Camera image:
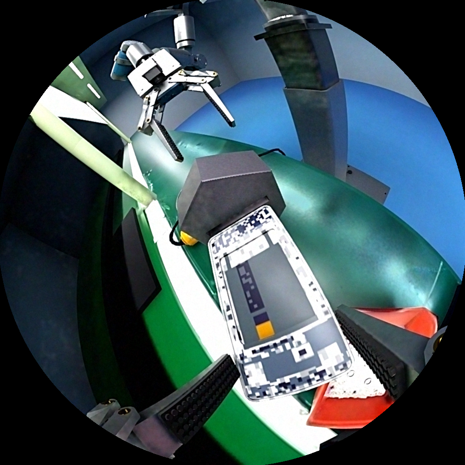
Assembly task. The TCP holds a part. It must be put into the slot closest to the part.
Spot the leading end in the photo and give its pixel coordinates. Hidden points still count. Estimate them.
[237, 223]

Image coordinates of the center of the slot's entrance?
[236, 216]

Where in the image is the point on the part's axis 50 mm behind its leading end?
[251, 260]

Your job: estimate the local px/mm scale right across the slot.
0.9

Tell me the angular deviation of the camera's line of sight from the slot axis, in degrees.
51°

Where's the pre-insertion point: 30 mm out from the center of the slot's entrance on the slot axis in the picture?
[245, 238]

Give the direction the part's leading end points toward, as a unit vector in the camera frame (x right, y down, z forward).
[-0.24, -0.69, 0.69]

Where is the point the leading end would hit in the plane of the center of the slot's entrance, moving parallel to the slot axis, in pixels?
[234, 217]

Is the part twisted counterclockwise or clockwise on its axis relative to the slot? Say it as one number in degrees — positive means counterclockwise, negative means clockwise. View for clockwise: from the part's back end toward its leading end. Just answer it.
-1

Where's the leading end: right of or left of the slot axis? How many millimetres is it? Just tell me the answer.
left, 2.2 mm

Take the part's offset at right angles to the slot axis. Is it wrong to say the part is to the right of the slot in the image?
Yes

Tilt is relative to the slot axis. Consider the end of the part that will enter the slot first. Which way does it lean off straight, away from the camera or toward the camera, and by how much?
Away from the camera, 9°

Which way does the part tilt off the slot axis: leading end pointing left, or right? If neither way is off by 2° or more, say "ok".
ok
